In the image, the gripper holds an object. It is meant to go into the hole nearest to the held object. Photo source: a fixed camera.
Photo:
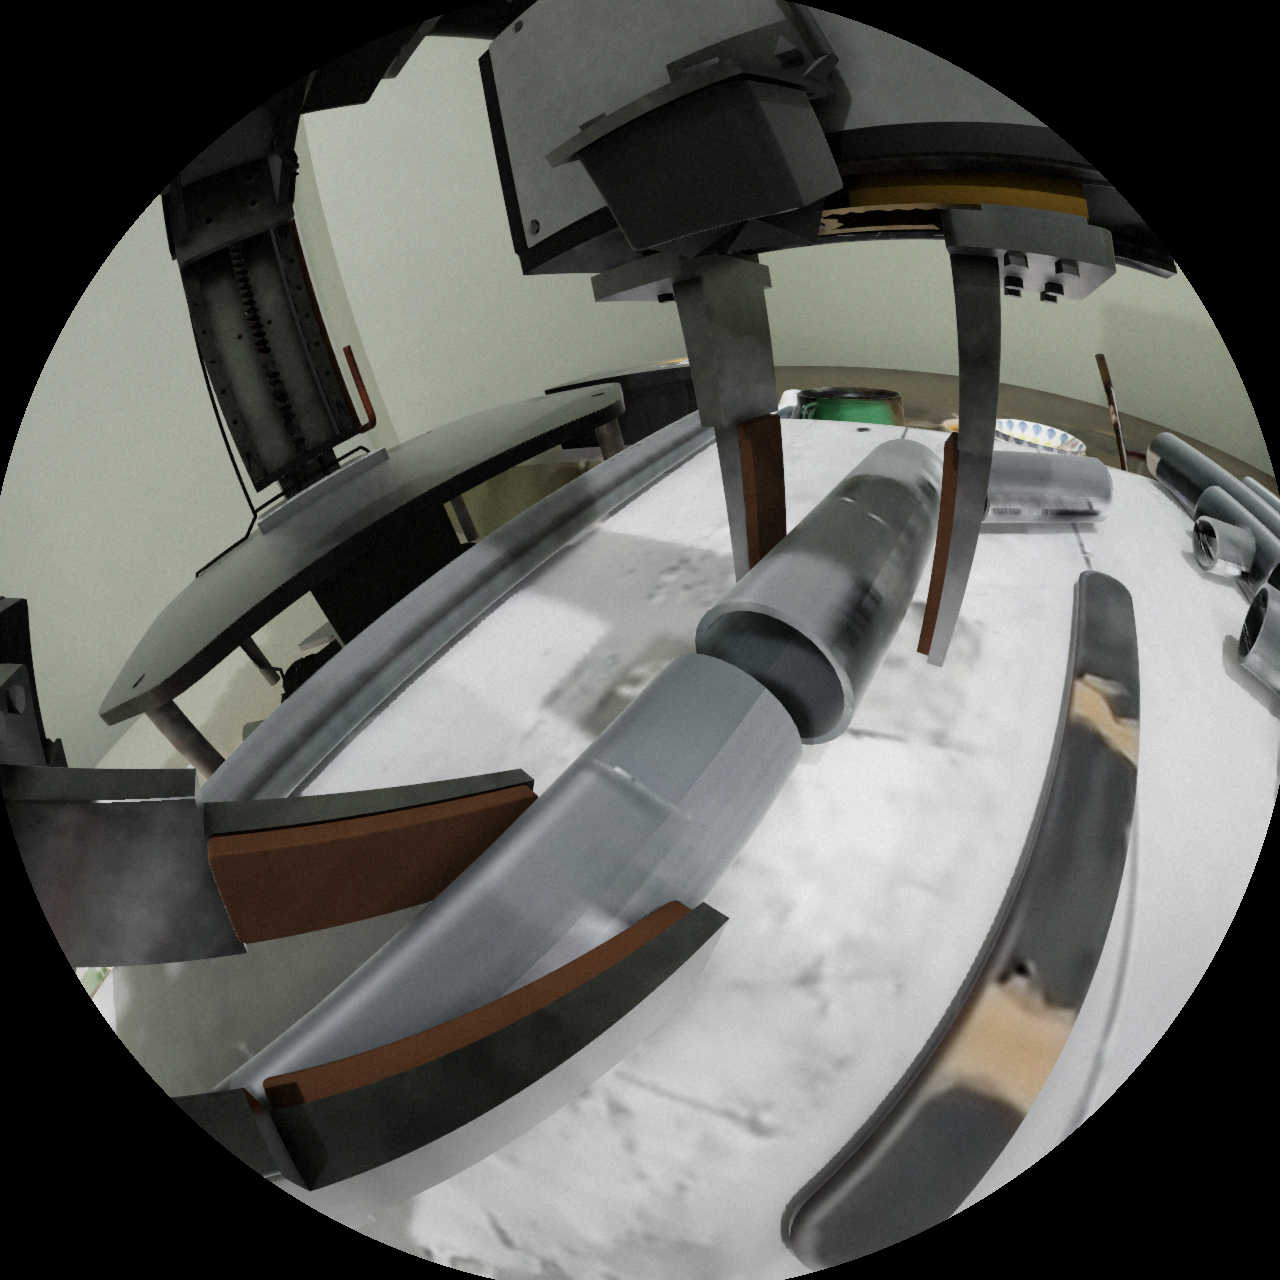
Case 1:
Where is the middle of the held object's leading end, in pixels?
(729, 718)

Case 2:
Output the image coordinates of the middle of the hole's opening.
(770, 678)

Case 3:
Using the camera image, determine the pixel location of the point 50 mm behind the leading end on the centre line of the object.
(505, 963)

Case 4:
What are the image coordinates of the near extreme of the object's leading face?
(758, 680)

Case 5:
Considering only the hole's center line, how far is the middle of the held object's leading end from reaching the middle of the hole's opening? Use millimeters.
12 mm

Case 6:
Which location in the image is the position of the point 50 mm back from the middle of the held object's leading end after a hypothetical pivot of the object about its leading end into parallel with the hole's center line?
(504, 961)

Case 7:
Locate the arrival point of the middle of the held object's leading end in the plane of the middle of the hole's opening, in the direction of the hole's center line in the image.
(767, 670)

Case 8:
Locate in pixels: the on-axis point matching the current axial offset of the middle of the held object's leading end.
(732, 726)

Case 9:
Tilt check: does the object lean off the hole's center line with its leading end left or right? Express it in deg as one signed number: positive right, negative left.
0

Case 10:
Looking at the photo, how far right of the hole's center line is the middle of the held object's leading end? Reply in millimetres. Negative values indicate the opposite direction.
-1

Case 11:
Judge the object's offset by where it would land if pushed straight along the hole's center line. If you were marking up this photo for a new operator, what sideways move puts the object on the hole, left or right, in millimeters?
Right, 1 mm

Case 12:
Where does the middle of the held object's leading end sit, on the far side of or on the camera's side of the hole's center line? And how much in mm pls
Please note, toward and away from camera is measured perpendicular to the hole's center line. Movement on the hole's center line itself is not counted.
camera's side, 1 mm

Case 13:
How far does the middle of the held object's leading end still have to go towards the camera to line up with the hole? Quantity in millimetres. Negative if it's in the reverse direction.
-1

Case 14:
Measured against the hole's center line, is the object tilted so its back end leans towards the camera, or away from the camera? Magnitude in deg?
0 deg
